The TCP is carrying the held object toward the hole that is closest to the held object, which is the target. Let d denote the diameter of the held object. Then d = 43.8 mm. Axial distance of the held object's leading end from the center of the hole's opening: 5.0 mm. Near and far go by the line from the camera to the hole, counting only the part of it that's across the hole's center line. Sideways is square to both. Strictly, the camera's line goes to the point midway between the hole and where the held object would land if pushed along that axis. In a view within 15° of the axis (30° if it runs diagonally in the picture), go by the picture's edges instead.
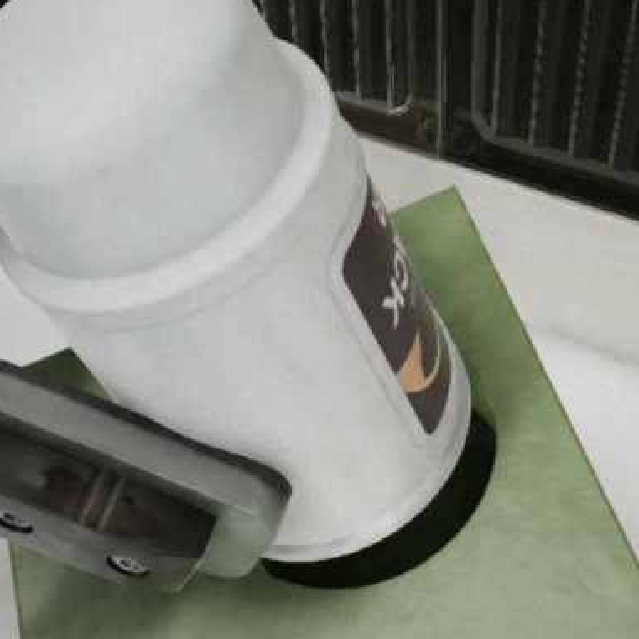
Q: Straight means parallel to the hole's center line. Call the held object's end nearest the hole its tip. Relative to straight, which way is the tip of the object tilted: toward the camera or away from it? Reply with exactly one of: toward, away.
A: toward

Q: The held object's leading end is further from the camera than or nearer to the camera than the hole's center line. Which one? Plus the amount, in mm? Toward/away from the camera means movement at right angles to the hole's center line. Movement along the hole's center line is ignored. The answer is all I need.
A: Further, 1.7 mm

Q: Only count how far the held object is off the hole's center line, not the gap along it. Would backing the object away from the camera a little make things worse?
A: Yes

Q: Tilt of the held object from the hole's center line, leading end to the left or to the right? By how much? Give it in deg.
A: Right, 2°
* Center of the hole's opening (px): (345, 443)
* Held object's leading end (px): (323, 424)
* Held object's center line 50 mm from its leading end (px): (162, 186)
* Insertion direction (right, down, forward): [0.27, 0.43, 0.86]
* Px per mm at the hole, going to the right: 6.7
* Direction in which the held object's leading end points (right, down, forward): [0.34, 0.50, 0.80]
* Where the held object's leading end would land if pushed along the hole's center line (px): (332, 439)
